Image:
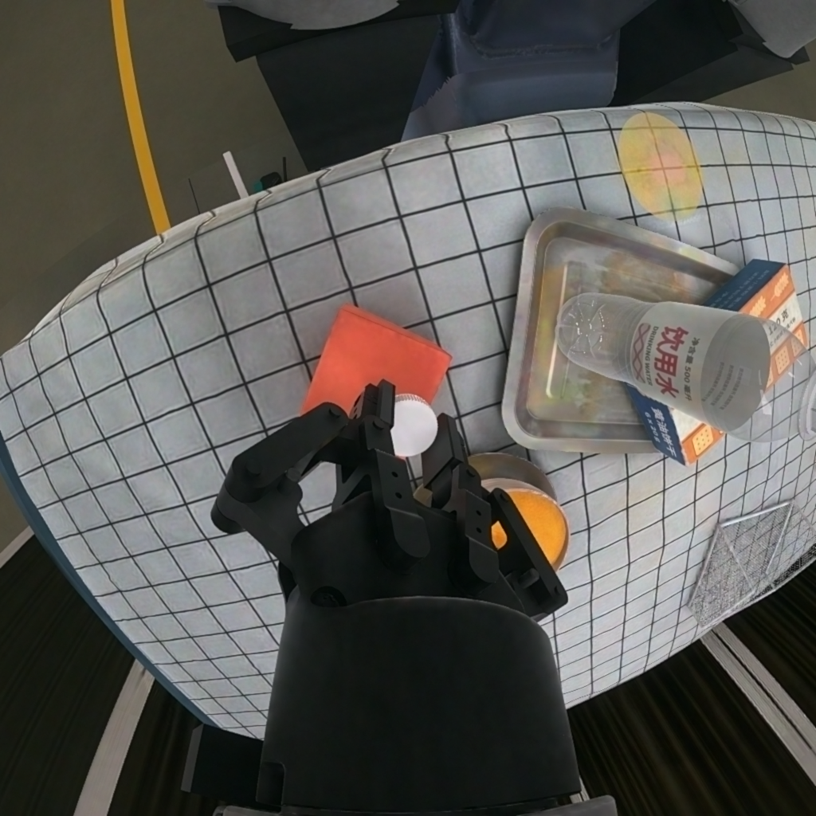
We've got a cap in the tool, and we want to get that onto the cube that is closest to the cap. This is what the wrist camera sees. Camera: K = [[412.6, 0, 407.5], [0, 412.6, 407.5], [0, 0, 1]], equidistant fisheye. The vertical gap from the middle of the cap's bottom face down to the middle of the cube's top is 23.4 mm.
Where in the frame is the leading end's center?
(404, 421)
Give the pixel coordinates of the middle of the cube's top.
(372, 391)
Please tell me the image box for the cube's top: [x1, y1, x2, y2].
[293, 307, 453, 466]
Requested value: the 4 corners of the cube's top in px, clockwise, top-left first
(339, 307), (453, 356), (402, 466), (293, 426)
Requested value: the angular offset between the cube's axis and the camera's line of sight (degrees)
15 deg
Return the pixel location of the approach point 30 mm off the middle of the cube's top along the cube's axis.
(374, 407)
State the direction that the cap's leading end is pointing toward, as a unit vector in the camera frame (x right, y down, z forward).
[-0.16, -0.32, 0.93]
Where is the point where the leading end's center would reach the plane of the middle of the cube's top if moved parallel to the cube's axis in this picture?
(399, 407)
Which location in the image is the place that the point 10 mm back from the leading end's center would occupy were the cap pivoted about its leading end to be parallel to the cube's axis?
(406, 427)
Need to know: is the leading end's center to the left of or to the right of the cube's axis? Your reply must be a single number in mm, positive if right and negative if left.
12.8
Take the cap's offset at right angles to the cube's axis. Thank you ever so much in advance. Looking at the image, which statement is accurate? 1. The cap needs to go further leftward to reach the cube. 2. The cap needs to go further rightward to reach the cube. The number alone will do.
1
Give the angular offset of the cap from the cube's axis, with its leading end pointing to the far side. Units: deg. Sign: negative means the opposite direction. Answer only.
-2
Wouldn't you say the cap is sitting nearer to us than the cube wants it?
No
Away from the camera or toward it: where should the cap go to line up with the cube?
Toward it
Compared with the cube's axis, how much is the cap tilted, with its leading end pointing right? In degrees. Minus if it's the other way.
-3
